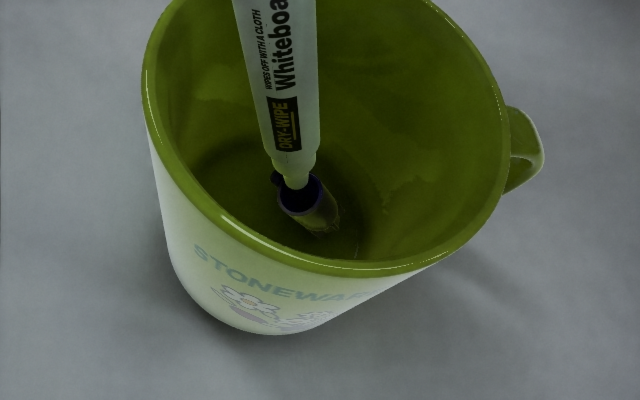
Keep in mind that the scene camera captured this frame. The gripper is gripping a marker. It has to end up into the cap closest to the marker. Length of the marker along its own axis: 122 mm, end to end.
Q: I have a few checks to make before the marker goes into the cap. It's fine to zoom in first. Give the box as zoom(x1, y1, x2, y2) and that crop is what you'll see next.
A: zoom(230, 130, 340, 240)
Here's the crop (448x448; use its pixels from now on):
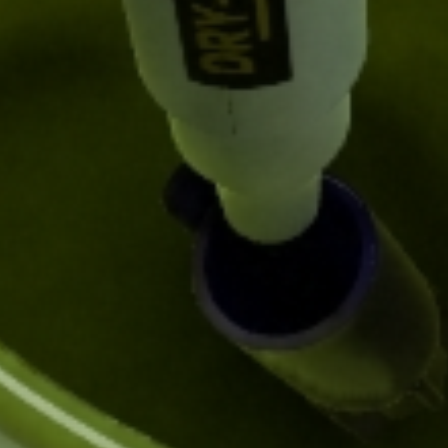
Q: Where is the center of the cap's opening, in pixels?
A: [282, 255]
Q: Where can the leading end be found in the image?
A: [277, 247]
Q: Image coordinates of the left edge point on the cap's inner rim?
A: [203, 262]
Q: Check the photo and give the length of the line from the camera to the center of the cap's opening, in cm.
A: 14.9 cm
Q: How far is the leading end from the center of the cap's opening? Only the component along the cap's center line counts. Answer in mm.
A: 2.1 mm
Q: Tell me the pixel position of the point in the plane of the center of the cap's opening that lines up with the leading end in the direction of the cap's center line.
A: [285, 255]
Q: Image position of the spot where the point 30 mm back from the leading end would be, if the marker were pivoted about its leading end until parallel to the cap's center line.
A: [132, 106]
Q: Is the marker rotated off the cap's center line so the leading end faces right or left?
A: left
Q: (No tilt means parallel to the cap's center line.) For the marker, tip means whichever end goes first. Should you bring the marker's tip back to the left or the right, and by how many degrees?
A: The right, 13.9°
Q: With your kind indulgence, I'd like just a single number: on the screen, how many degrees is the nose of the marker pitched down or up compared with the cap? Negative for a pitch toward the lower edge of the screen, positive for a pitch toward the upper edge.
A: -10.2°
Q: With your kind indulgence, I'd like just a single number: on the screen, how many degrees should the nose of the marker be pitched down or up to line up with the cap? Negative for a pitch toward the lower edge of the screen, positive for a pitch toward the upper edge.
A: +10.2°
